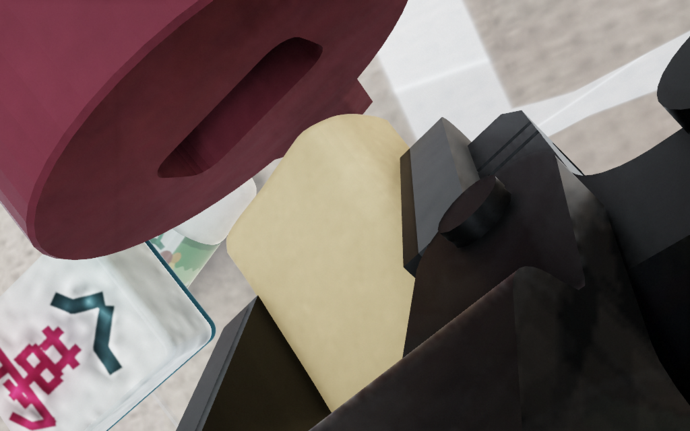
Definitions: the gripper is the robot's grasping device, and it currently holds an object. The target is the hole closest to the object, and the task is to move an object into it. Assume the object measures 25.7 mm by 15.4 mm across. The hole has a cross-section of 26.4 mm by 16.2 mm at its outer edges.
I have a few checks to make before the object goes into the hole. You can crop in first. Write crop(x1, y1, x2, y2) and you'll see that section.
crop(90, 0, 520, 430)
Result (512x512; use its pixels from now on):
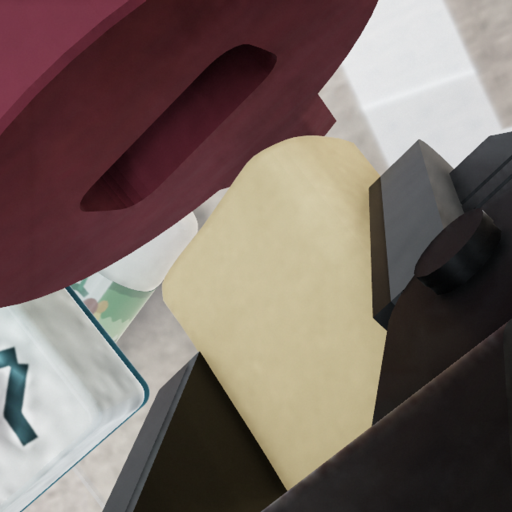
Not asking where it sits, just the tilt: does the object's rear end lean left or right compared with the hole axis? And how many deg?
4° left
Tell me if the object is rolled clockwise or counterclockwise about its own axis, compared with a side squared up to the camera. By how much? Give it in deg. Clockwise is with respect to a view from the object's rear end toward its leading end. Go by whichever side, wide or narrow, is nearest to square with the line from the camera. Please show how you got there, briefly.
Across its leading end, its midline runs from (194, 290) to (314, 127)
Square to the camera, that would run from (156, 281) to (344, 146)
So it's rolled about 34° counterclockwise
=> 34° counterclockwise
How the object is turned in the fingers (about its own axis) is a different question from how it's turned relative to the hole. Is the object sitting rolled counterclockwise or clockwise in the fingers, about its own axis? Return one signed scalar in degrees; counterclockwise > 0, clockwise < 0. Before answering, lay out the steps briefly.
Across its leading end, its midline runs from (194, 290) to (314, 127)
Square in the fingers, that would run from (175, 289) to (331, 132)
So it's rolled about 15° counterclockwise
=> 15
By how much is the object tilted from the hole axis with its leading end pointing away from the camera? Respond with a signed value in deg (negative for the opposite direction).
16
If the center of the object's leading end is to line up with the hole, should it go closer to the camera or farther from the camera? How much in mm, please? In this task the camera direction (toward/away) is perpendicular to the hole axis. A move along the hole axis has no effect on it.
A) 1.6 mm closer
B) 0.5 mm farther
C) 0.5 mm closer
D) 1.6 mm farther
D
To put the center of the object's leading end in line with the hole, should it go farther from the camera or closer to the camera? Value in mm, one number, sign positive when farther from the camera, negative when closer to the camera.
1.6
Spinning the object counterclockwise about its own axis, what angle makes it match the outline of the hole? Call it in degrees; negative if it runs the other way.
-16
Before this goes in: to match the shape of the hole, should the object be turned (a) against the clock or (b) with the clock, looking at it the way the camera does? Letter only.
b
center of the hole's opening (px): (180, 132)
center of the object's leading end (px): (251, 214)
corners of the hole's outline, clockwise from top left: (235, 37), (286, 58), (136, 209), (65, 212)
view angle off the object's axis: 61°
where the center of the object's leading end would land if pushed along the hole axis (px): (178, 127)
